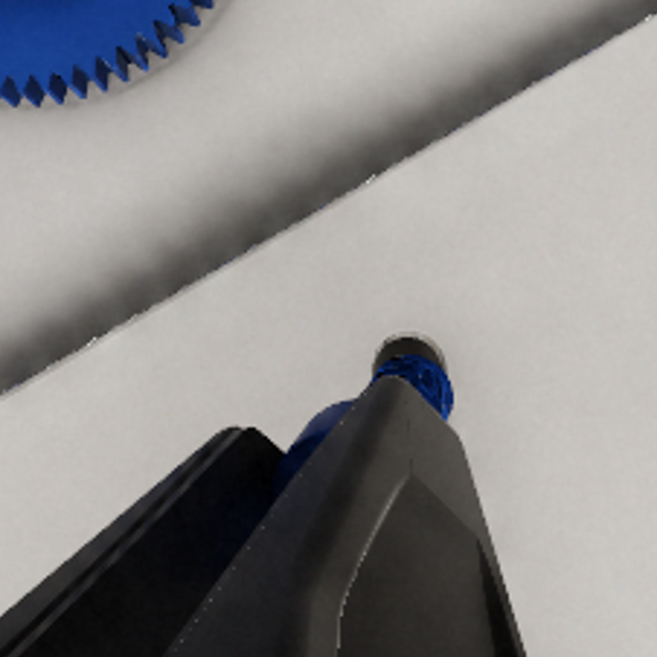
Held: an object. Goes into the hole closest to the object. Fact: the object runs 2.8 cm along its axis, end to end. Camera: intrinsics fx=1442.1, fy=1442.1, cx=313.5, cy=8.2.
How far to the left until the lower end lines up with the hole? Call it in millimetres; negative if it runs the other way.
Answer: -0.1
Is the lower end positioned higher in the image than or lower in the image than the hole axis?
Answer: Lower
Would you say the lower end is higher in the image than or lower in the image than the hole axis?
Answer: Lower
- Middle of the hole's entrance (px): (409, 368)
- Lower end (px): (412, 394)
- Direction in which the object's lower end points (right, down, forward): [0.25, -0.07, 0.96]
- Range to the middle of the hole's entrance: 18.3 cm
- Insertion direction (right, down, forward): [0.05, 0.27, 0.96]
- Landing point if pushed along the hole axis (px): (408, 397)
